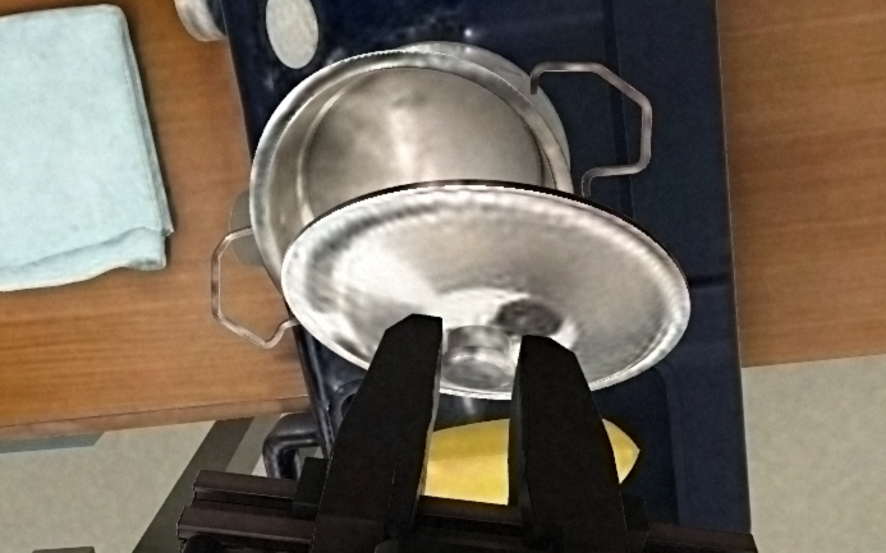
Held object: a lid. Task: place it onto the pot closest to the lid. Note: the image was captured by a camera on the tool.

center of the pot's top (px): [406, 215]
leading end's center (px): [482, 306]
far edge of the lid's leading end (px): [448, 388]
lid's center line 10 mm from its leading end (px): [479, 345]
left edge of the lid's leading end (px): [282, 275]
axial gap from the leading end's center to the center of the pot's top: 29 mm
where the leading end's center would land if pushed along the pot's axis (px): [485, 255]

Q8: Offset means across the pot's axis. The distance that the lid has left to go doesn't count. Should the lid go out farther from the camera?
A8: No

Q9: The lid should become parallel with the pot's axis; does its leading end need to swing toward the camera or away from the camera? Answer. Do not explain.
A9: away

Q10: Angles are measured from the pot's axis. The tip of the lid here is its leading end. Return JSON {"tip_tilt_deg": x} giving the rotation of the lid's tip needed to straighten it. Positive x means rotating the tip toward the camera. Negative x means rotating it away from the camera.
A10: {"tip_tilt_deg": -33}

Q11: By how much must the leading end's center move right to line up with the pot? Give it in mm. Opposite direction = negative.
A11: -24
